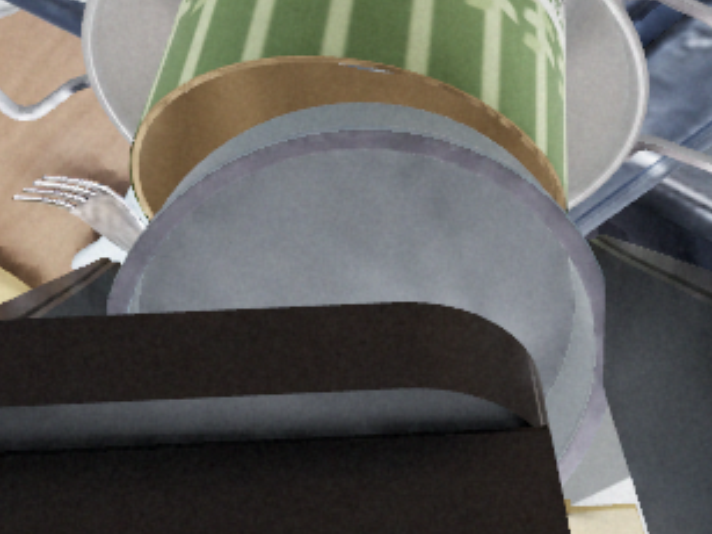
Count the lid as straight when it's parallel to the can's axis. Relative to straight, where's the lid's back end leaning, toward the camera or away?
It's leaning toward the camera.
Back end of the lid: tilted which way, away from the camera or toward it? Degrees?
Toward the camera, 23°
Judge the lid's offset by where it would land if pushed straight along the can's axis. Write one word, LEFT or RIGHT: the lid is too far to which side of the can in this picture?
RIGHT
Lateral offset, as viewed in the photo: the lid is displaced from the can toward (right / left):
Right
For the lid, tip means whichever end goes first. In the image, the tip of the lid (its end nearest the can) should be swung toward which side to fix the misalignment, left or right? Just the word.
right
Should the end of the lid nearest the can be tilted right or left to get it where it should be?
right
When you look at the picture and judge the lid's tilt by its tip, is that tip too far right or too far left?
The tip is too far left.
